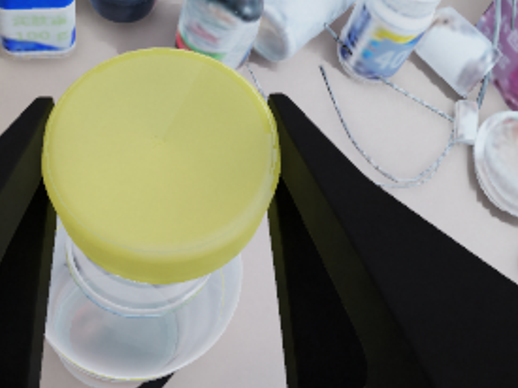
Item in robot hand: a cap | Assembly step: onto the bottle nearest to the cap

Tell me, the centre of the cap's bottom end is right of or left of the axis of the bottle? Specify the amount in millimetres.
right, 0.9 mm

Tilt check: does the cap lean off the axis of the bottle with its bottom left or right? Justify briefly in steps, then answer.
Bottom at [161, 182]
10 mm back along its center line: [161, 161]
If it were straight, that would be at [166, 161]
The difference has a component of 5.6 px left
At about 5.56 px/mm, that's 5.6 / 5.56 = 1.0 mm
Its top leans asin(1.0 / 10) = 6° that way, so its bottom points right
Answer: right

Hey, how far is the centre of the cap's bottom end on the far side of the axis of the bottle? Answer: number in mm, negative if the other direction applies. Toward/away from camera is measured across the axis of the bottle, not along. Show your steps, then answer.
Bottom at [161, 182], bottle at [149, 214]
Gap along the axis ≈ 27.9 mm
Pushed straight on, it lands at [150, 225]
Its miss has a component of 9.8 px closer to the camera
Scale that way ≈ 3.89 px/mm
Offset = 9.8 / 3.89 = 2.5 mm
Answer: -2.5

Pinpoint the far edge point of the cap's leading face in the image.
[182, 93]

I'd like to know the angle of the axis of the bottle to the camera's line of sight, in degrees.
19 deg

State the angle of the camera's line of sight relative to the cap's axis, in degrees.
22 deg
